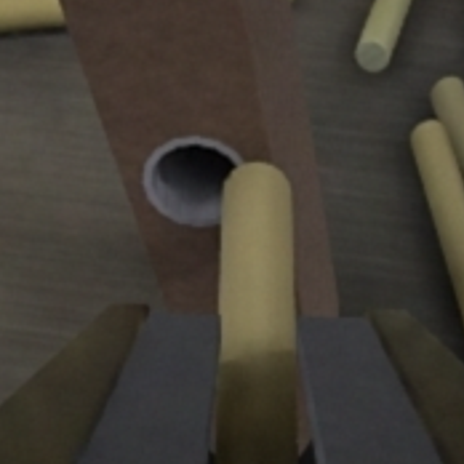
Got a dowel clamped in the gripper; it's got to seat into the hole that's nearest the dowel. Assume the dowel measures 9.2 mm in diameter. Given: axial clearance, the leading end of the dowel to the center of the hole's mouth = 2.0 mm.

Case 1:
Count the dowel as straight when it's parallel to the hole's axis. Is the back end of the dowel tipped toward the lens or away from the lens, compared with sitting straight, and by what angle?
Toward the lens, 6.8°
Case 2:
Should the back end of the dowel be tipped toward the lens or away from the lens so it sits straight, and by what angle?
Away from the lens, 6.8°
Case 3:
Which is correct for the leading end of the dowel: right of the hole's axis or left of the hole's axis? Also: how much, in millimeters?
right, 8.3 mm
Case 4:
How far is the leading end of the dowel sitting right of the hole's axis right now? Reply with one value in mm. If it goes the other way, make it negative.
8.3
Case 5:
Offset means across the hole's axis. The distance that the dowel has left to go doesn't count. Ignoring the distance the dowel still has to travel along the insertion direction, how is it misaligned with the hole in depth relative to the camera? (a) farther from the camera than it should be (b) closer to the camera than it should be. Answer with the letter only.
b
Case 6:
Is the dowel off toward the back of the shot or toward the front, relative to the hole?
Toward the front
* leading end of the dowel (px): (257, 191)
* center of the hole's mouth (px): (197, 183)
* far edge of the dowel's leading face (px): (255, 221)
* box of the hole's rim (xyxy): [151, 144, 242, 219]
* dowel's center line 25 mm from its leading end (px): (257, 311)
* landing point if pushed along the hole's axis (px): (257, 181)
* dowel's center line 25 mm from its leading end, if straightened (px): (255, 329)
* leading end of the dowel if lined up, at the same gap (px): (196, 193)
